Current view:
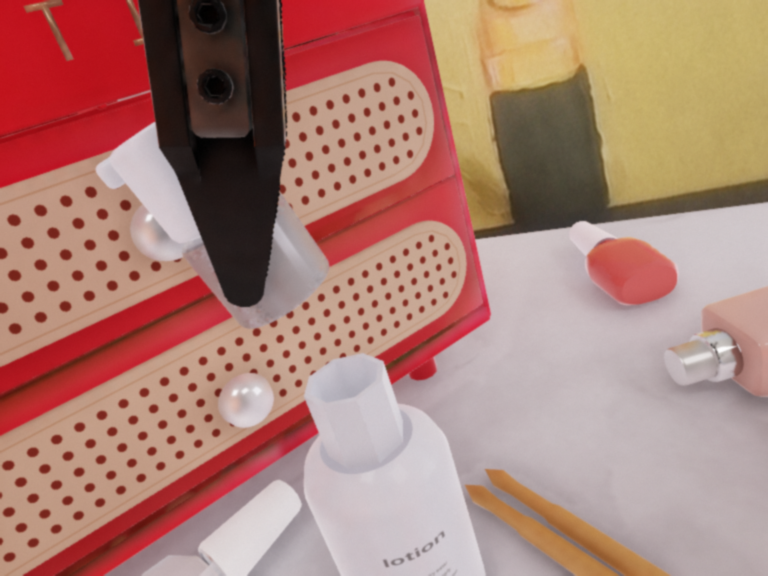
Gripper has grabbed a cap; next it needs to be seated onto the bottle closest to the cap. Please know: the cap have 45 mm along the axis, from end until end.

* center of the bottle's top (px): [344, 378]
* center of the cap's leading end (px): [286, 294]
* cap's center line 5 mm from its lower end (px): [273, 277]
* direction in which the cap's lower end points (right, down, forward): [0.51, 0.76, 0.40]
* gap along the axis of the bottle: 21 mm
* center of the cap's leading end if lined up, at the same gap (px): [315, 300]
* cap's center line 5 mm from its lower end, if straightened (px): [278, 275]
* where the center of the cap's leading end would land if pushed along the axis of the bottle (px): [315, 368]

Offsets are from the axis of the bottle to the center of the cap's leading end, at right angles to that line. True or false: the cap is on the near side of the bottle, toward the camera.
False

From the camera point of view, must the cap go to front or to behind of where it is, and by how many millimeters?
To front, 9 mm

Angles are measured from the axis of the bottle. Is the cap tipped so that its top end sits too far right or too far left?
left

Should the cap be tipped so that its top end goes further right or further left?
right
